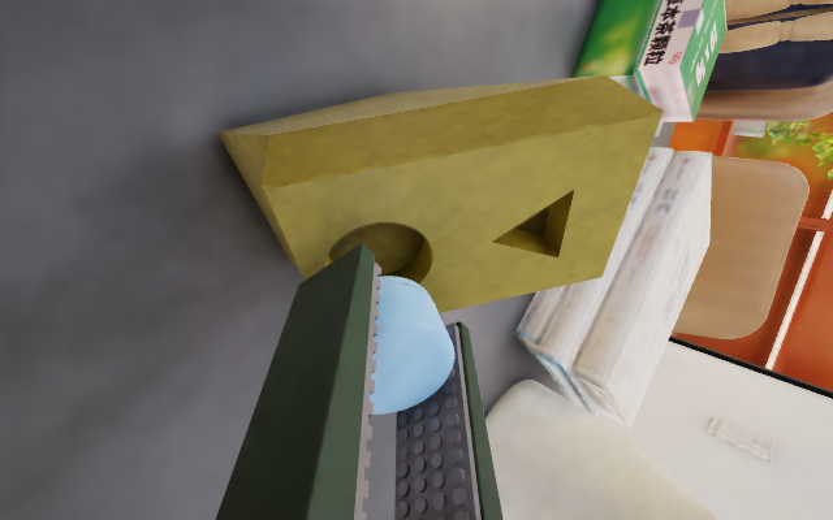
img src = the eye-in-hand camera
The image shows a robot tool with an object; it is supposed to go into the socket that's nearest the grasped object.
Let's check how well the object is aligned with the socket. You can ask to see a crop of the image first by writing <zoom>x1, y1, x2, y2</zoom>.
<zoom>240, 180, 510, 450</zoom>
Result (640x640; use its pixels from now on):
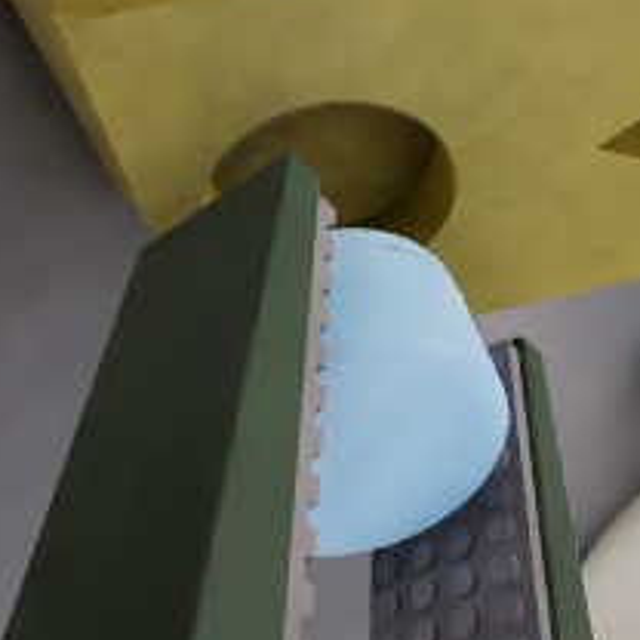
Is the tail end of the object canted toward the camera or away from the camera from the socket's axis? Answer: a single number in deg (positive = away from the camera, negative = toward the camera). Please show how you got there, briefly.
Leading end at (332,338)
10 mm back along its center line: (350,398)
If it were straight, that would be at (344,410)
The difference has a component of 9.4 px toward the camera
At about 5.1 px/mm, that's 9.4 / 5.1 = 1.8 mm
Its tail end leans asin(1.8 / 10) = 10° that way, so its leading end points away from the camera
=> -10
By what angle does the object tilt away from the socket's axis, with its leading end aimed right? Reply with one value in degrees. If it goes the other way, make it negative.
-5
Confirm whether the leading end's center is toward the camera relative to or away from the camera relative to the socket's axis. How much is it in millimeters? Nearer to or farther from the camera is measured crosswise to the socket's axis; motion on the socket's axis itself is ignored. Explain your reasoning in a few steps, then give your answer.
Leading end at (332,338), socket at (333,202)
Gap along the axis ≈ 16.9 mm
Pushed straight in, it lands at (316,235)
Its miss has a component of 29.3 px away from the camera
Scale that way ≈ 5.44 px/mm
Offset = 29.3 / 5.44 = 5.4 mm
=> Away, 5.4 mm
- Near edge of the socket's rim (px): (317,103)
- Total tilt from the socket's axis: 12 degrees
